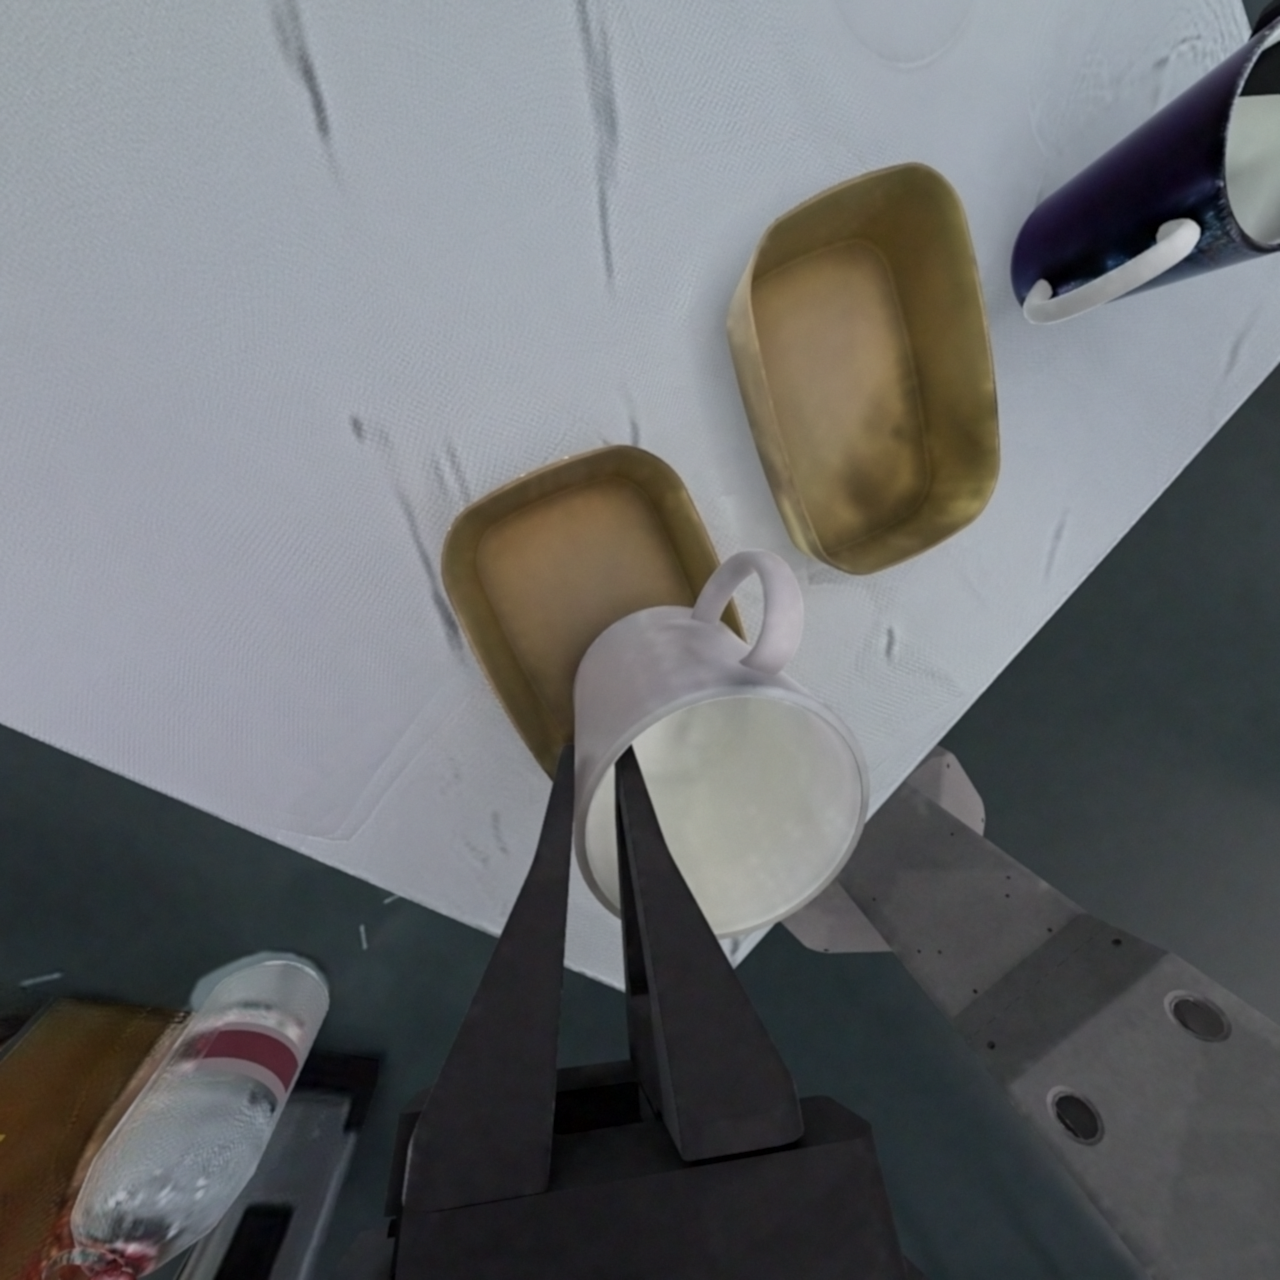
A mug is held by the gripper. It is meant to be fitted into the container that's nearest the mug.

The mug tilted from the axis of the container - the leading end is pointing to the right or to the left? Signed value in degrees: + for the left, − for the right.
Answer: -3
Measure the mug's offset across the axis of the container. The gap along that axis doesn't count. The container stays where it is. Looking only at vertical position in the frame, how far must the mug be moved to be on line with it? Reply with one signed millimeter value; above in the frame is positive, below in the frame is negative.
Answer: +20 mm
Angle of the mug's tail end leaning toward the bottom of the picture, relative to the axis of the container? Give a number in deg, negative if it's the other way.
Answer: +2
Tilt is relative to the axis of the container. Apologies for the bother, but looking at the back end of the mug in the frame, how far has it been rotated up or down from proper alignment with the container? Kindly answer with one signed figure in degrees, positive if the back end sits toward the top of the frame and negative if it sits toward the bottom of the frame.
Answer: -2°
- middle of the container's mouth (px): (620, 650)
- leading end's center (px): (665, 694)
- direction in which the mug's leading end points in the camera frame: [-0.15, -0.30, 0.94]
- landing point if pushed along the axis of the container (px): (660, 687)
